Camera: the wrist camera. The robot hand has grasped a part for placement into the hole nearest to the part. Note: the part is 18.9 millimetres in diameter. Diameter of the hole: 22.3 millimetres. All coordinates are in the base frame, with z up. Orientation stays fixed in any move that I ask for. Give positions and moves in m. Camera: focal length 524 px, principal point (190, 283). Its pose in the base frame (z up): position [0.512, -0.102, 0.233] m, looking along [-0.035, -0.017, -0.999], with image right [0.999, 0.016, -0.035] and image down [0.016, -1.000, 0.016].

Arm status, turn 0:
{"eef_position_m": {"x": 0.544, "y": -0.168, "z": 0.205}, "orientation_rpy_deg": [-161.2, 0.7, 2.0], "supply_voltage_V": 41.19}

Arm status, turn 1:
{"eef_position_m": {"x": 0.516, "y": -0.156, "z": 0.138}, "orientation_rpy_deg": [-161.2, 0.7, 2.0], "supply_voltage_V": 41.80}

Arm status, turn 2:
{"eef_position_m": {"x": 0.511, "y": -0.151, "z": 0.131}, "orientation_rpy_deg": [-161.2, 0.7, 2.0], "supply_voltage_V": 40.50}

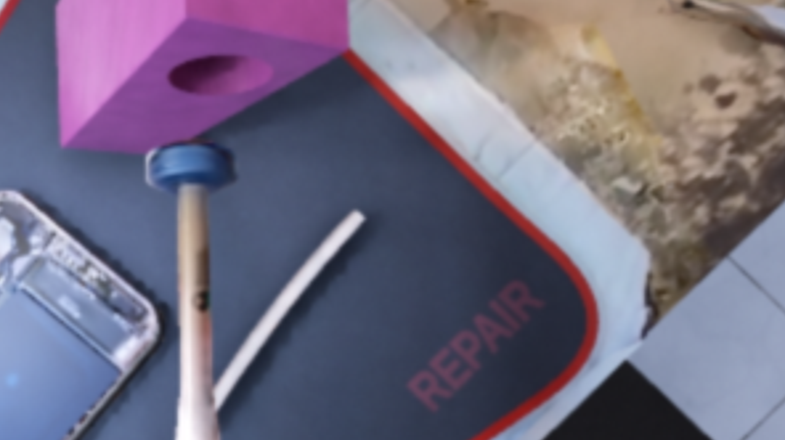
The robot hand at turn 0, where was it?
{"x": 0.544, "y": -0.168, "z": 0.205}
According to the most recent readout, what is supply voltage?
40.50 V
